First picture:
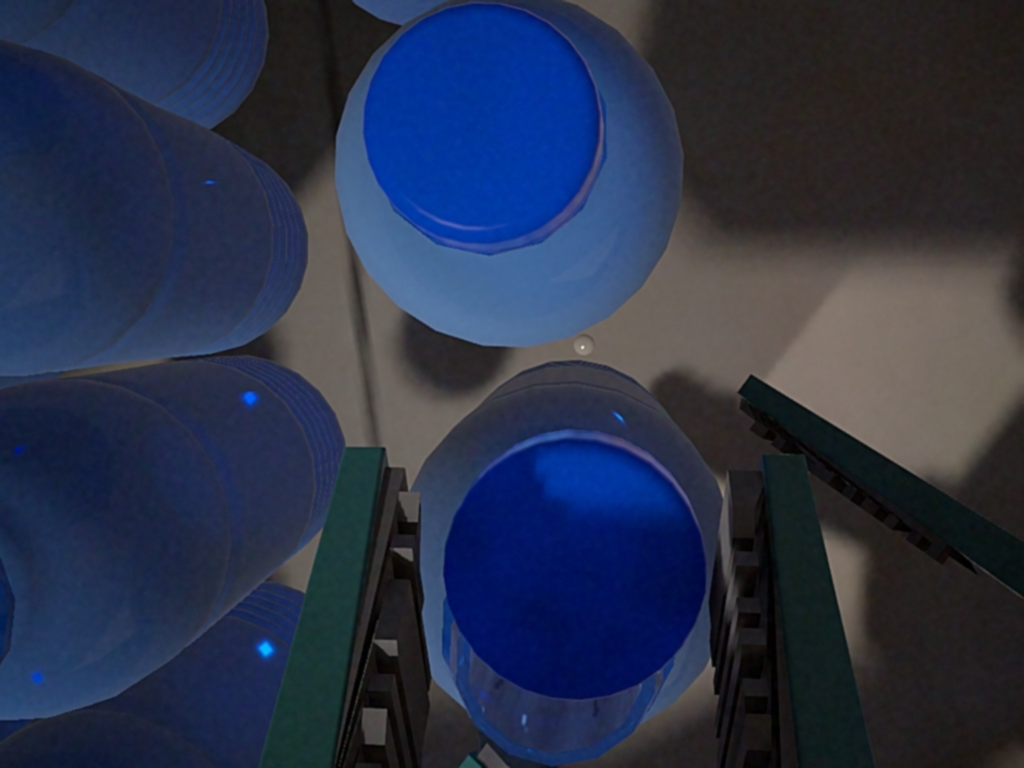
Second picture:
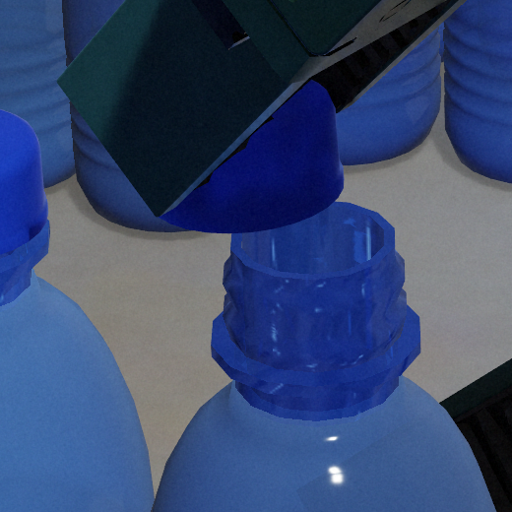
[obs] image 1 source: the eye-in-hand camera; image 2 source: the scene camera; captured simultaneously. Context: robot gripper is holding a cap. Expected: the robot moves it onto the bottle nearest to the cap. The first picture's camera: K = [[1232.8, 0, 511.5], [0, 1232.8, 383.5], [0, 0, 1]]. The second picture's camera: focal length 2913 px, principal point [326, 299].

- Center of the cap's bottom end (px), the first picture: [575, 554]
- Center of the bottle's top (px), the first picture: [555, 666]
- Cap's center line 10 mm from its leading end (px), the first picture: [574, 566]
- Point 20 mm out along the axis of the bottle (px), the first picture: [551, 722]
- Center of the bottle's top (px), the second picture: [312, 238]
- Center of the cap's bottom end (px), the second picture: [246, 189]
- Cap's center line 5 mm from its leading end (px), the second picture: [242, 158]
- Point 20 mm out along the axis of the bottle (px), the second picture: [308, 114]
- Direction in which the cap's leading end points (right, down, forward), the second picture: [0.08, 0.88, 0.46]
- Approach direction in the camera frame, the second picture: [0.03, 0.87, 0.50]
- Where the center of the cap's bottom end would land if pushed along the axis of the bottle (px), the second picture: [246, 206]
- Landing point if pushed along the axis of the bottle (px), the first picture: [575, 549]

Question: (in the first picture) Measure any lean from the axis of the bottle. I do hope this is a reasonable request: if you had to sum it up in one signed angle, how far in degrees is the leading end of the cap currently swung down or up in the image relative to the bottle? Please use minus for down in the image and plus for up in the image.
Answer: -4°

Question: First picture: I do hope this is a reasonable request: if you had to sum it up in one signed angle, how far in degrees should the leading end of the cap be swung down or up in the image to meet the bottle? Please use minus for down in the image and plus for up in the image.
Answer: +4°

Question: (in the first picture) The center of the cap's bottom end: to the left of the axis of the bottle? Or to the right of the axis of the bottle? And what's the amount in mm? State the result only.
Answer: 2.3 mm right

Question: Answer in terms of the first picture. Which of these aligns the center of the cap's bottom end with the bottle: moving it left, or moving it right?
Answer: Left

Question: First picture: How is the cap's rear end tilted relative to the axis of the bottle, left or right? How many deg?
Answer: 0°

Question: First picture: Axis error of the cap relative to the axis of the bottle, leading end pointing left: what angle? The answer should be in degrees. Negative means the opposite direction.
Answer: 0

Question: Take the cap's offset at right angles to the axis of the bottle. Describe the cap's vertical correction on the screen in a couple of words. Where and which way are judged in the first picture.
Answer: Move it down

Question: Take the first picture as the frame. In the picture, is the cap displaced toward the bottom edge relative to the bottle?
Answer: No

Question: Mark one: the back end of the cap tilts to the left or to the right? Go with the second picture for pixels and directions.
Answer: left

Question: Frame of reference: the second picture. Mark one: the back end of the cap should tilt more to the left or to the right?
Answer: right

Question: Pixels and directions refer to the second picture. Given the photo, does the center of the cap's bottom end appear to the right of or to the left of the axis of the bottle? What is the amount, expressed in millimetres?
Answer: 9.5 mm left

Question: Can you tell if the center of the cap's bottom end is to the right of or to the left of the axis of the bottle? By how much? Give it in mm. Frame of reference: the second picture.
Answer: 9.5 mm left
